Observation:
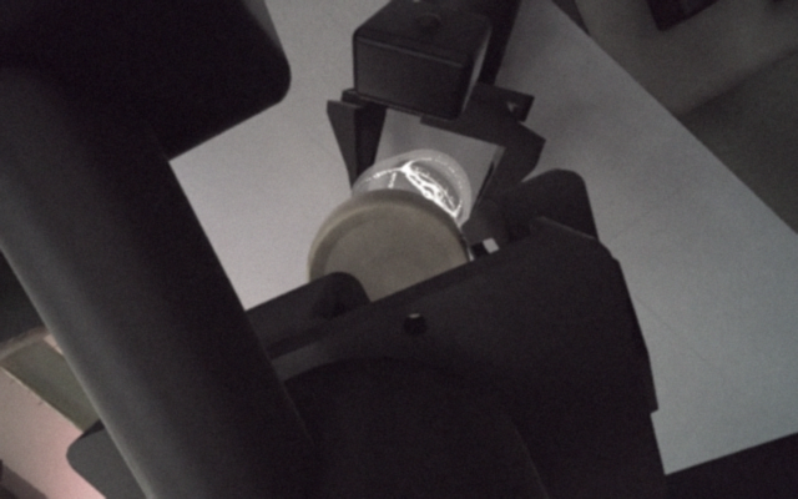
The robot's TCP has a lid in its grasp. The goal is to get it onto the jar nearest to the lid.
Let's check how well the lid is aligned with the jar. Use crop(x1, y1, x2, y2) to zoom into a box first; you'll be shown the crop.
crop(210, 60, 520, 370)
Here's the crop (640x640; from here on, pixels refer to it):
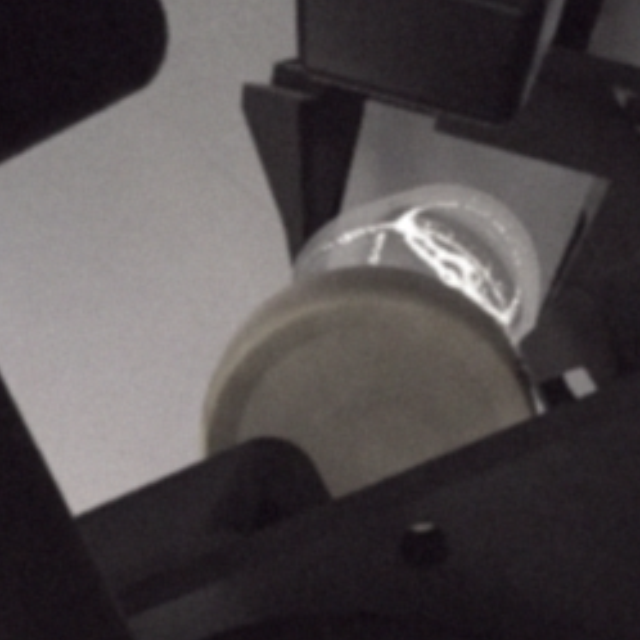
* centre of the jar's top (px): [384, 352]
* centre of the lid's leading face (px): [371, 427]
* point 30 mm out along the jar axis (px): [353, 389]
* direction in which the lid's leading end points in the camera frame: [-0.03, -0.35, 0.93]
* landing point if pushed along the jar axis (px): [399, 384]
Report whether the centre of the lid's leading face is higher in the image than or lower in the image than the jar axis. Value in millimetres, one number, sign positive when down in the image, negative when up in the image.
9.9
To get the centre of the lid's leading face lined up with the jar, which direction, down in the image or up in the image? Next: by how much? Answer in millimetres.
9.9 mm up
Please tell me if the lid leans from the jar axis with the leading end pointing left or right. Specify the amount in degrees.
16 degrees left
